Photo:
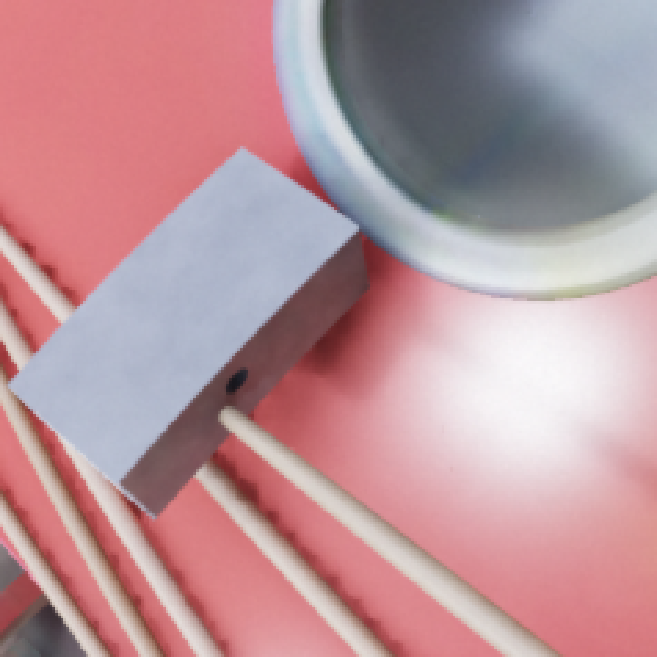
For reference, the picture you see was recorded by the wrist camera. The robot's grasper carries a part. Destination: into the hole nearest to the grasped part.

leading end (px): (224, 412)
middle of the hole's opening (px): (237, 381)
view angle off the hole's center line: 65°
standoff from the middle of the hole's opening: 2.2 mm
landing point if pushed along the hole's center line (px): (217, 406)
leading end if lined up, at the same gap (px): (244, 387)
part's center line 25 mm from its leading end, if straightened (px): (312, 483)
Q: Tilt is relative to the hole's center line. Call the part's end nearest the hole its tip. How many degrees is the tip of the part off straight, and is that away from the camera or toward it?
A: 5°, away from the camera
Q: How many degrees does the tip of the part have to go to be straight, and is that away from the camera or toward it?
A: 5°, toward the camera
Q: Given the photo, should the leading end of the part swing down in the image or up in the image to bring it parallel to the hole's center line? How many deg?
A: up, 1°
